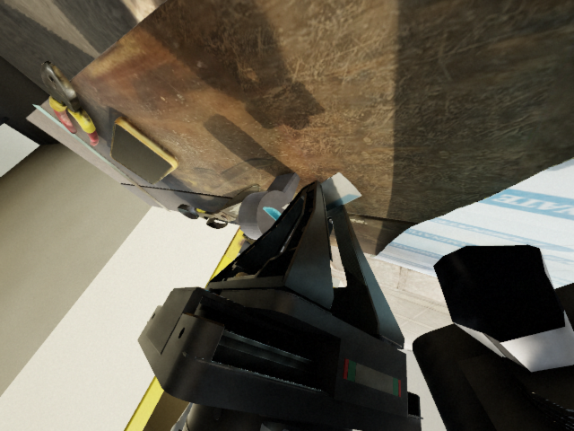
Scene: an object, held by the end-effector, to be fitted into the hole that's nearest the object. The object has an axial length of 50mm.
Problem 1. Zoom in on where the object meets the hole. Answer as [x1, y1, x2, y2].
[240, 130, 390, 280]
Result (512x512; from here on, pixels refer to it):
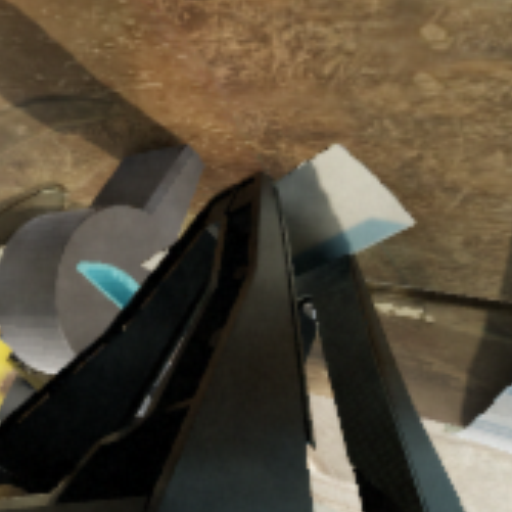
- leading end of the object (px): [180, 290]
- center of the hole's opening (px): [126, 293]
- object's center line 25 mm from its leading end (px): [267, 242]
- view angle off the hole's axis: 42.0°
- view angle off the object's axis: 50.1°
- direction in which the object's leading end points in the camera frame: [-0.65, 0.37, 0.66]
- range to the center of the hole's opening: 17.9 cm
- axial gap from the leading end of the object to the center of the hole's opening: 27.6 mm
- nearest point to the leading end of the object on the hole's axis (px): [208, 292]
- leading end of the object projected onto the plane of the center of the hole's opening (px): [99, 290]
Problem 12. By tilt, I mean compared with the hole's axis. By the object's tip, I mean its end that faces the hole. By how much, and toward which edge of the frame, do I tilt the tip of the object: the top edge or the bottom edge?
21.4° toward the top edge
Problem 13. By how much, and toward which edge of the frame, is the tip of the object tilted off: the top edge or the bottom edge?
21.4° toward the bottom edge
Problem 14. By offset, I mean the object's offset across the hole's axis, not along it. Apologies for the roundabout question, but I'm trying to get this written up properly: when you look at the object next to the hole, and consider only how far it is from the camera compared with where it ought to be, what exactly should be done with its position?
Move it farther from the camera
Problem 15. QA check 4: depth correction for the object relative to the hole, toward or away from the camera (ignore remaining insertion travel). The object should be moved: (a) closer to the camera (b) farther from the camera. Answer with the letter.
b
